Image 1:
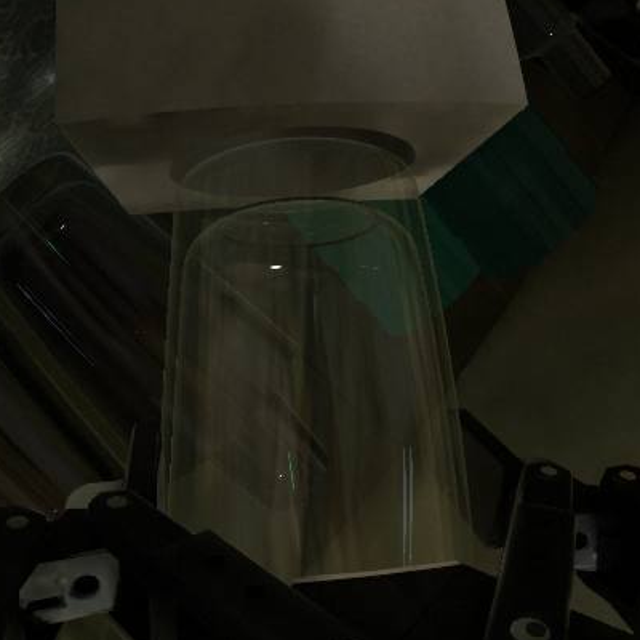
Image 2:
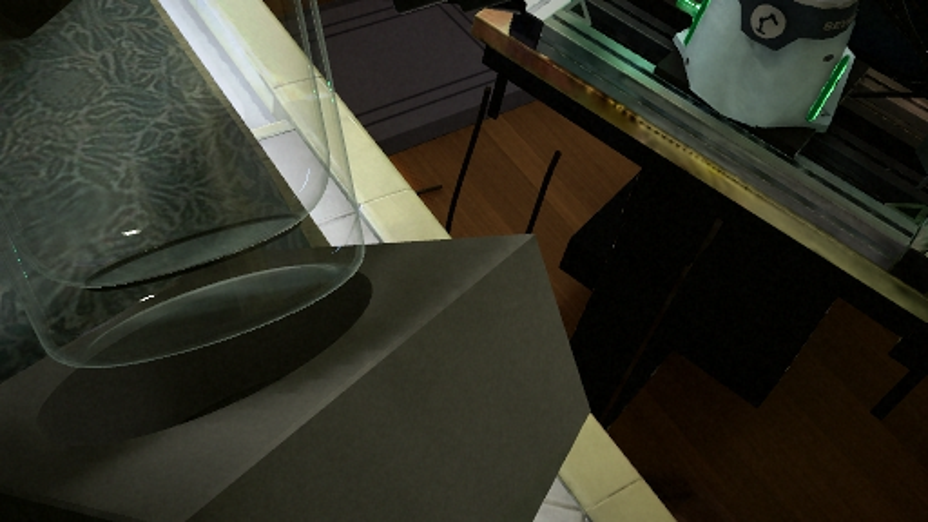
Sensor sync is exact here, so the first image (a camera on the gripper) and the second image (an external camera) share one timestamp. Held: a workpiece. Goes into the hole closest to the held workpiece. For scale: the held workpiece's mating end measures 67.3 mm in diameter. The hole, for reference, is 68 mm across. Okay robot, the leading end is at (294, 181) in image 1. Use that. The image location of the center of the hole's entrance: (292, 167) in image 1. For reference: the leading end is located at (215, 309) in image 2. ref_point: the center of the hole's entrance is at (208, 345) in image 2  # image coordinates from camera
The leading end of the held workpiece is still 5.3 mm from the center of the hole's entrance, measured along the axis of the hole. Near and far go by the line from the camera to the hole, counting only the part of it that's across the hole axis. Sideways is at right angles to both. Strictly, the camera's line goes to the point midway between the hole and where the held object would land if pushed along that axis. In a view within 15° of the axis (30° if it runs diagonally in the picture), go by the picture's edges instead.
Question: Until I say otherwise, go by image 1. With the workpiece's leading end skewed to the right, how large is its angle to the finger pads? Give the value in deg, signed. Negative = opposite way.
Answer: -1
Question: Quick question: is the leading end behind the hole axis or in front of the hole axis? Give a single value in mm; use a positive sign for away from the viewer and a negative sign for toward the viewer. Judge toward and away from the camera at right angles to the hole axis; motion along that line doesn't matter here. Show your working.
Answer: Image 1: leading end at (294, 181), hole at (292, 167)
Image 2: leading end at (215, 309), hole at (208, 345)
Let g be the gap along the axis, d the offset away from image 1's camera, and s the offset to the right in image 1
s ≈ 0.1 mm
In image 1 it looks 3.7 mm out along the axis: 0.96 g + 0.27 d = 3.7
In image 2 it looks 4.0 mm across the axis (right is positive): -0.79 d + 0.61 s = 4.0
Solving: g = 5.3 mm, d = -5.0 mm
=> -5.0
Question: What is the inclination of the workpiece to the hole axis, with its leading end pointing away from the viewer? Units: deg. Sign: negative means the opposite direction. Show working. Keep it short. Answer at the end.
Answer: If it were straight, the workpiece would be seen about 76° from end-on
It's seen about 69° from end-on
Its tail end leans 76 - 69 = 7° toward the viewer, so its leading end points away from the viewer
=> 7
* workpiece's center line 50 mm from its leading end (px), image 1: (307, 369)
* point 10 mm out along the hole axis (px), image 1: (295, 202)
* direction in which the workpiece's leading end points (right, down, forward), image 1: [-0.04, -0.99, 0.12]
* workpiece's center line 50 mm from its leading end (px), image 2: (132, 61)
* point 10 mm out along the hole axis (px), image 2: (188, 300)
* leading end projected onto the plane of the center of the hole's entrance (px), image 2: (225, 333)
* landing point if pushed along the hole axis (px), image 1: (292, 162)
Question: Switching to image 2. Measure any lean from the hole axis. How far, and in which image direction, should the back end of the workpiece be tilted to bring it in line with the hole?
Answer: 5° to the left
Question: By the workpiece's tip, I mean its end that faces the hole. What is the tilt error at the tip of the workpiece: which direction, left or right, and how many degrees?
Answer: Left, 5°
